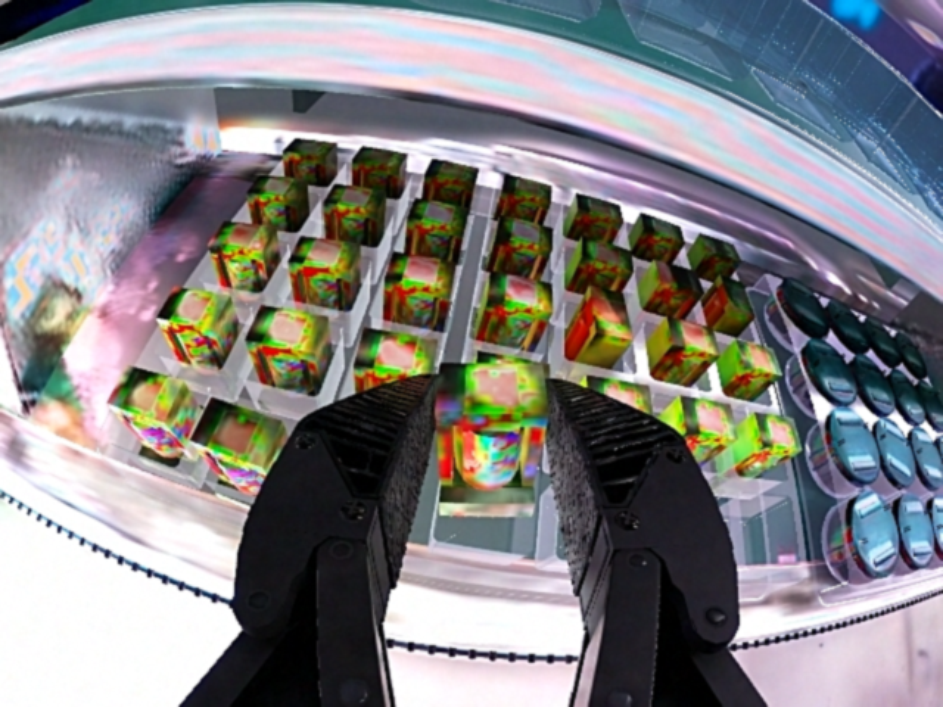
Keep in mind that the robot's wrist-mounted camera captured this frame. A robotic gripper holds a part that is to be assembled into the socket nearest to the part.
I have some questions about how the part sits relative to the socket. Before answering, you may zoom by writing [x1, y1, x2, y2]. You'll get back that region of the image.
[380, 310, 630, 560]
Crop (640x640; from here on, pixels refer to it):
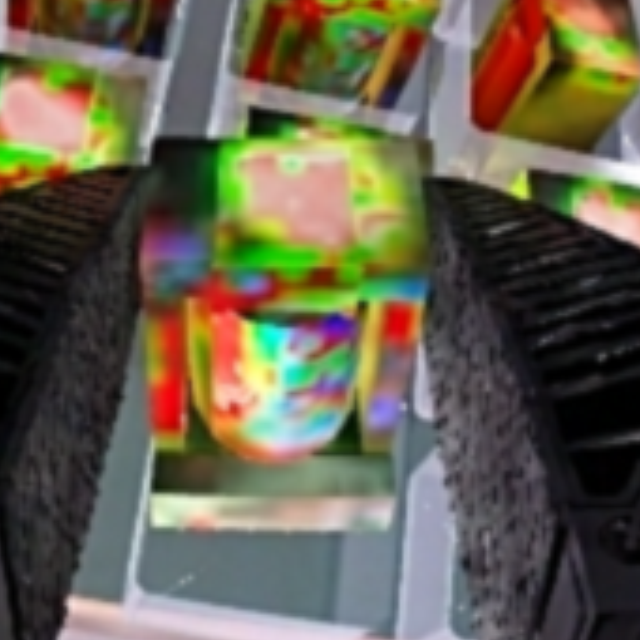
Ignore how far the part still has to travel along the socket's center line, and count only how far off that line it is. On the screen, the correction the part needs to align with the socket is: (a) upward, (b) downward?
(b) downward
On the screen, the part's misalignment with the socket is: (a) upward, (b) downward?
(a) upward
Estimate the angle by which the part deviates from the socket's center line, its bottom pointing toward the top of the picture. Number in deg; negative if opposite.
-12
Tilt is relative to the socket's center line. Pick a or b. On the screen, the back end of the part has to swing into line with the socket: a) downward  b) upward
a
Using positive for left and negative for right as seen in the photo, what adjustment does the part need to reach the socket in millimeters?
-3 mm
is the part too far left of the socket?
yes
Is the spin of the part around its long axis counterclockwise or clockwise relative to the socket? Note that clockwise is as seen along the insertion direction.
counterclockwise
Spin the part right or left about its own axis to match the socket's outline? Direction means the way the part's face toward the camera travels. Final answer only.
left
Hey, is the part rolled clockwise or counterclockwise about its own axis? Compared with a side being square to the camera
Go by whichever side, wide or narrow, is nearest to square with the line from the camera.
counterclockwise
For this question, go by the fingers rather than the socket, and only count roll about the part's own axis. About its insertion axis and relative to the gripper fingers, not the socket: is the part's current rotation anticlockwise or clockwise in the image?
anticlockwise
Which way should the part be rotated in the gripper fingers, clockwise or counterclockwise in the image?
Clockwise
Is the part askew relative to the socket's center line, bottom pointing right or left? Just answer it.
right
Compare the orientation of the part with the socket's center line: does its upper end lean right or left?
left
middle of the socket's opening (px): [279, 489]
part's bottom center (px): [269, 441]
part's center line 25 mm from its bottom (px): [276, 340]
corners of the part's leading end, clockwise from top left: [186, 356], [351, 358], [361, 533], [176, 530]
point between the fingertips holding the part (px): [283, 199]
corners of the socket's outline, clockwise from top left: [170, 346], [413, 393], [394, 634], [126, 591]
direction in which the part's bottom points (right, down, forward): [-0.01, 0.75, 0.66]
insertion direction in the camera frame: [-0.18, 0.58, 0.80]
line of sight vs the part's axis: 32 deg
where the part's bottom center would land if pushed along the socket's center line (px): [258, 457]
